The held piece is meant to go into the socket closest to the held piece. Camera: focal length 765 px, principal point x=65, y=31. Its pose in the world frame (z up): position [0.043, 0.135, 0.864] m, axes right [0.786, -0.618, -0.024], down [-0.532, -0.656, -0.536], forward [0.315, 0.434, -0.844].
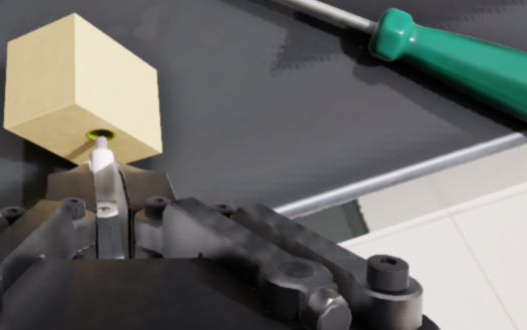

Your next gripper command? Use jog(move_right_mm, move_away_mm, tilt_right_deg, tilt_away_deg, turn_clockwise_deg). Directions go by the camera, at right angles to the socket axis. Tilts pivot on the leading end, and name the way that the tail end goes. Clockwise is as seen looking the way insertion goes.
jog(0.1, -0.7, -1, 3, 0)
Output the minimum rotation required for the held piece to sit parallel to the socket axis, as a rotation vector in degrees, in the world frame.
[3, -2, -1]
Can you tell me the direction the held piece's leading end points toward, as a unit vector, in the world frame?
[0.61, 0.79, -0.06]
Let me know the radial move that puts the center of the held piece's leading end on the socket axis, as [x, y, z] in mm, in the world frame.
[0.0, 0.0, 0.7]
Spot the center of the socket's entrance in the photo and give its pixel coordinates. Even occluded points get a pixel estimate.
x=100, y=135
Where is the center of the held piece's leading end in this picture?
x=100, y=138
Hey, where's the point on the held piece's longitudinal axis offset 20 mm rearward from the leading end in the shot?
x=103, y=199
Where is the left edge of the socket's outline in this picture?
x=87, y=135
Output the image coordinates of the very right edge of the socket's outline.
x=113, y=134
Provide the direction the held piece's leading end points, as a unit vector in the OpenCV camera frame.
[-0.01, -0.81, 0.58]
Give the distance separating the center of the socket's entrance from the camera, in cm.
23.7 cm
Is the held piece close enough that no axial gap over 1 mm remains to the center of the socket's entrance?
Yes
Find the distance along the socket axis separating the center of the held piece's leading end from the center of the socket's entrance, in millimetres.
0.6 mm
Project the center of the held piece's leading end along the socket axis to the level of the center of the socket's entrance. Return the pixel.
x=100, y=136
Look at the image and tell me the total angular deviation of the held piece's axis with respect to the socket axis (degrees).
3°
